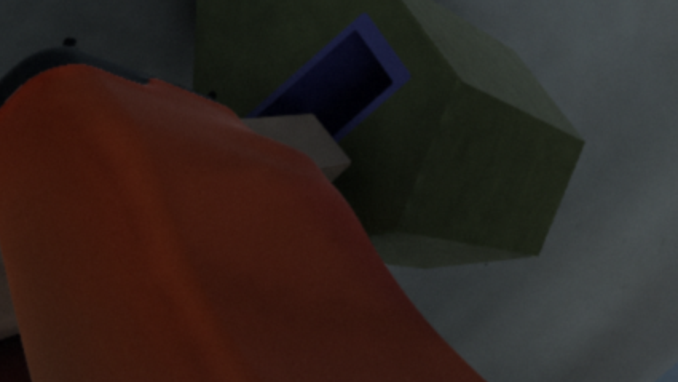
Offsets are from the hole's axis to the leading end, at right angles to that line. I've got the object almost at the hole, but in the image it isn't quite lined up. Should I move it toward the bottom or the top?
top
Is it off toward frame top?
No
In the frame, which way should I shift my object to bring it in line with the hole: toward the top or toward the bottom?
top
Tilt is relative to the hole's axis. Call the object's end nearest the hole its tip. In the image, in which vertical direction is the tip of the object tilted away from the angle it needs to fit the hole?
Up
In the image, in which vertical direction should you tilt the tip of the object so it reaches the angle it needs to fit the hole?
Down
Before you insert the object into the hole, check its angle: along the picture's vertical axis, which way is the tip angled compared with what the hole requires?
Up
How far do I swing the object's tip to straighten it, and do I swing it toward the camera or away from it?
8°, toward the camera
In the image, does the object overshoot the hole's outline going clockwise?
No.
